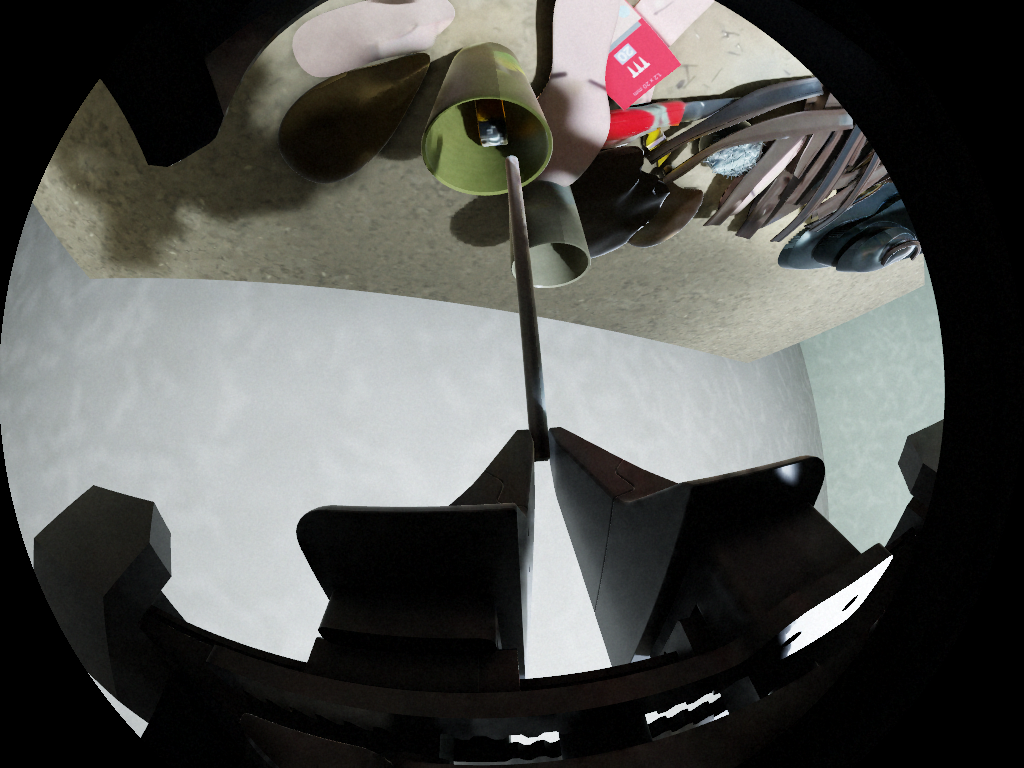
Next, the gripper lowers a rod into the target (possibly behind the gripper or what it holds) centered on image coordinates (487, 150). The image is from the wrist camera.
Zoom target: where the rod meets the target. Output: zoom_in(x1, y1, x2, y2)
zoom_in(390, 0, 660, 270)
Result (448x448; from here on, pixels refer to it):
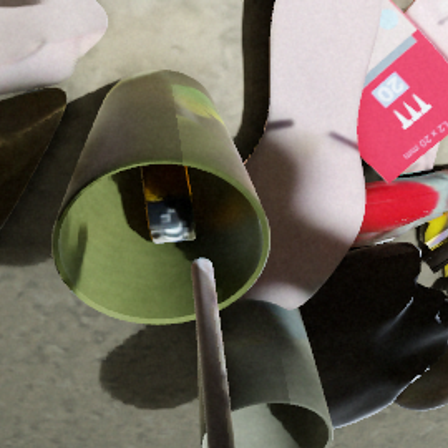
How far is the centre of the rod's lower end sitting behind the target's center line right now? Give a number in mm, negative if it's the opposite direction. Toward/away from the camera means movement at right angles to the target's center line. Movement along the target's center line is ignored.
-14.1
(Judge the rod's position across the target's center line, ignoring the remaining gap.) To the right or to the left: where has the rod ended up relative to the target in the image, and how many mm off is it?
To the right, 12.1 mm
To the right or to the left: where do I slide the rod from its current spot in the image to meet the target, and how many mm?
To the left, 12.1 mm
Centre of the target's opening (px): [161, 250]
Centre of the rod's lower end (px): [201, 264]
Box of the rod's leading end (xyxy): [190, 256, 211, 271]
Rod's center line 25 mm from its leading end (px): [207, 319]
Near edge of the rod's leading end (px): [201, 256]
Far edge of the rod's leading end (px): [201, 272]
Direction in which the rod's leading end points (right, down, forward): [-0.07, -0.96, 0.27]
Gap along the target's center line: 28.6 mm
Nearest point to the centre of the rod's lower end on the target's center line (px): [163, 301]
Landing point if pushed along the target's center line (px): [196, 214]
